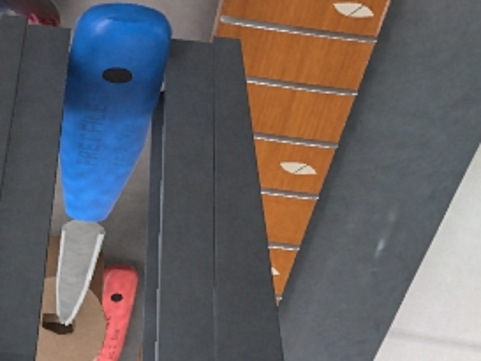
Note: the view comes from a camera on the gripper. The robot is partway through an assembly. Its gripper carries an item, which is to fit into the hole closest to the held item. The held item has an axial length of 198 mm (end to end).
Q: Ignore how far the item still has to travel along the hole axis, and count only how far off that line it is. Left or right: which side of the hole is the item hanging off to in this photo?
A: right
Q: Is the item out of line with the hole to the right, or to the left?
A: right
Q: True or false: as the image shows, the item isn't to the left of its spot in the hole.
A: True
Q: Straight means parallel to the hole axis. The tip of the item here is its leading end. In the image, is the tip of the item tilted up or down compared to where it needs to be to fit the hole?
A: down
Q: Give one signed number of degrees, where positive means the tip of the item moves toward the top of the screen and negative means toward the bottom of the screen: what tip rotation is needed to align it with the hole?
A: 3
